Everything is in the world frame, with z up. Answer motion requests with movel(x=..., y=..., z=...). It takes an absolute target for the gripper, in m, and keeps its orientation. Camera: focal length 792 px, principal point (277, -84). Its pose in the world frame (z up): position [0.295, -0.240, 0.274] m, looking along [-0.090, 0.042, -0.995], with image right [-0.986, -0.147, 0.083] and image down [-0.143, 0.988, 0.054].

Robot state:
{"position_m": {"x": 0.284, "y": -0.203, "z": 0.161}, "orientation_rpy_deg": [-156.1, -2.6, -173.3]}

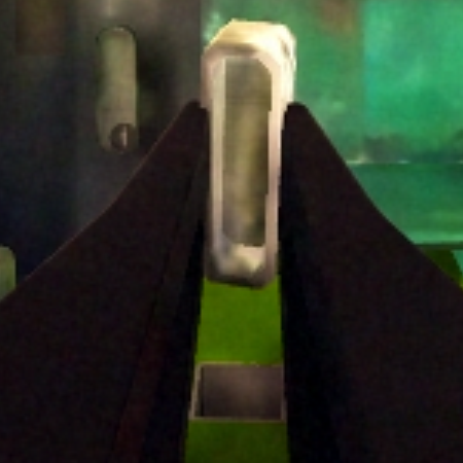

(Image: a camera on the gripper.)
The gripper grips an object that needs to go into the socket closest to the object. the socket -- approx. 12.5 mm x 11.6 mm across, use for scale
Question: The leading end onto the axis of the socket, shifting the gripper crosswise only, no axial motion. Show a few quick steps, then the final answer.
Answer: Now at {"x": 0.284, "y": -0.203, "z": 0.161}
Move by {"x": 0.000, "y": 0.000, "z": 0.004}
x: 0.284 + 0.000 = 0.284
y: -0.203 + 0.000 = -0.203
z: 0.161 + 0.004 = 0.165
Answer: movel(x=0.284, y=-0.203, z=0.165)
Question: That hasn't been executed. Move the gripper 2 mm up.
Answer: movel(x=0.284, y=-0.203, z=0.163)
